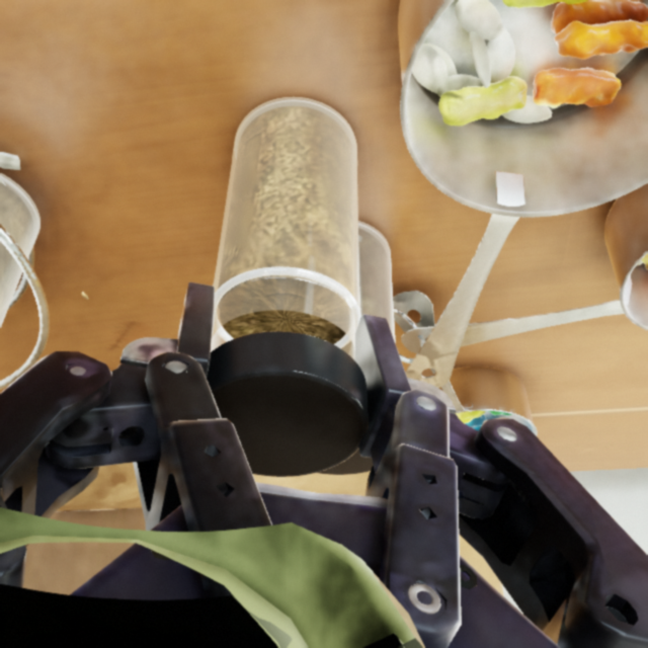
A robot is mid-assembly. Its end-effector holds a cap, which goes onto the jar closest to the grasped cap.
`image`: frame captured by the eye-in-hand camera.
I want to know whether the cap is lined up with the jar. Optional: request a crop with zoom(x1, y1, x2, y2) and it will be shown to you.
zoom(100, 210, 410, 520)
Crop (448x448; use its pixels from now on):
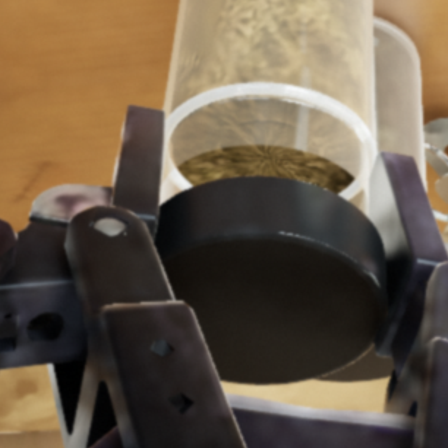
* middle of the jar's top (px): (266, 163)
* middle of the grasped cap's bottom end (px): (261, 260)
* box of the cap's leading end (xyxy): [136, 174, 385, 331]
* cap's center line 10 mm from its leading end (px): (258, 305)
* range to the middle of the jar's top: 18.9 cm
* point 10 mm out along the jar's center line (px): (264, 205)
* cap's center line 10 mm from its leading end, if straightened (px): (258, 309)
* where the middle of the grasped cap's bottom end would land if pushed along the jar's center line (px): (267, 157)
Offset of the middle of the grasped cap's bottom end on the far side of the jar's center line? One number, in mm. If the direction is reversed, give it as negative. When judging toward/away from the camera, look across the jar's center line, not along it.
-2.0
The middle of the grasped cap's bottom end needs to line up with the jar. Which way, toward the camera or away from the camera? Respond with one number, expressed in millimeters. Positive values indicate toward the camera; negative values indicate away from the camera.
-2.0
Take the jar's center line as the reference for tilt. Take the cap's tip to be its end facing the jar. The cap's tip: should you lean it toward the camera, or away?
toward
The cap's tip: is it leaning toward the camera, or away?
away
